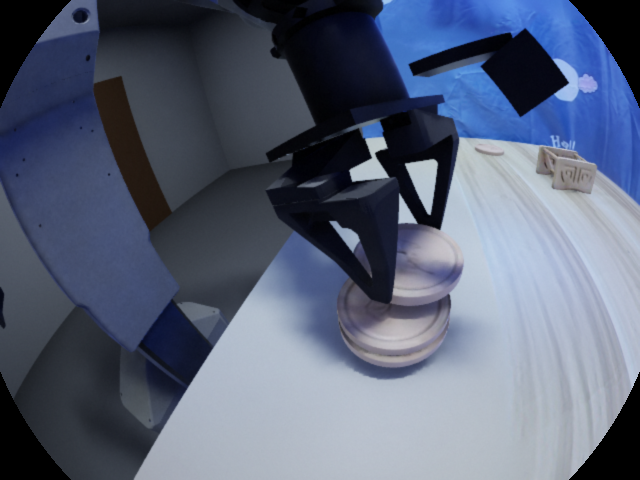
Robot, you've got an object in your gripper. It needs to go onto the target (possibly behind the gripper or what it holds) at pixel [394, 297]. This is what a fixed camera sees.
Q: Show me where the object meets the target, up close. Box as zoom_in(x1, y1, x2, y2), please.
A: zoom_in(290, 210, 510, 430)
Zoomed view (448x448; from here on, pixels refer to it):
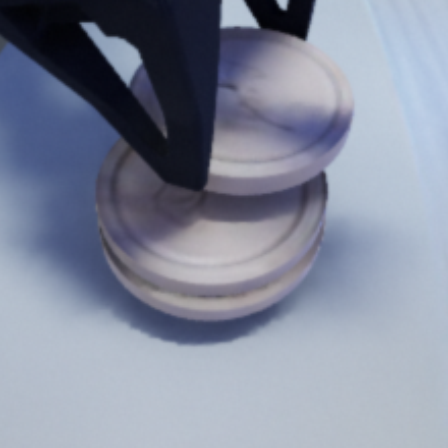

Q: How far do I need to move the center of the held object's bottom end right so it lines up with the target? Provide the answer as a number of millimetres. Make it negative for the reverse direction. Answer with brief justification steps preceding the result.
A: Leading end at [240, 107], target at [212, 178]
Gap along the axis ≈ 10.8 mm
Pushed straight on, it lands at [238, 129]
Its miss has a component of 24.0 px right
Scale that way ≈ 2.84 px/mm
Offset = 24.0 / 2.84 = 8.5 mm
=> -8.5

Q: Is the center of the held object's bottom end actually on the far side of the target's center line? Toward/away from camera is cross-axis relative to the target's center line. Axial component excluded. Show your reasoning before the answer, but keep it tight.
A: Leading end at [240, 107], target at [212, 178]
Gap along the axis ≈ 10.8 mm
Pushed straight on, it lands at [238, 129]
Its miss has a component of 49.8 px to the far side
Scale that way ≈ 2.11 px/mm
Offset = 49.8 / 2.11 = 23.6 mm
=> yes

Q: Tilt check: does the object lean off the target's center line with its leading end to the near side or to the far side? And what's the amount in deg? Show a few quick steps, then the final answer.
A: If it were straight, the object would be seen about 48° from end-on
It's seen about 49° from end-on
Its top leans 49 - 48 = 1° to the far side, so its leading end points to the near side
=> near side, 1°

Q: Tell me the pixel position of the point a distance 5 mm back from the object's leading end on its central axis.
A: [240, 96]

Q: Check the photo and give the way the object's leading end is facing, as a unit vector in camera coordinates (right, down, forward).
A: [0.19, 0.81, 0.56]

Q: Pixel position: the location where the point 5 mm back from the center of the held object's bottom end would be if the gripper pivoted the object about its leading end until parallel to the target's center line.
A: [240, 96]
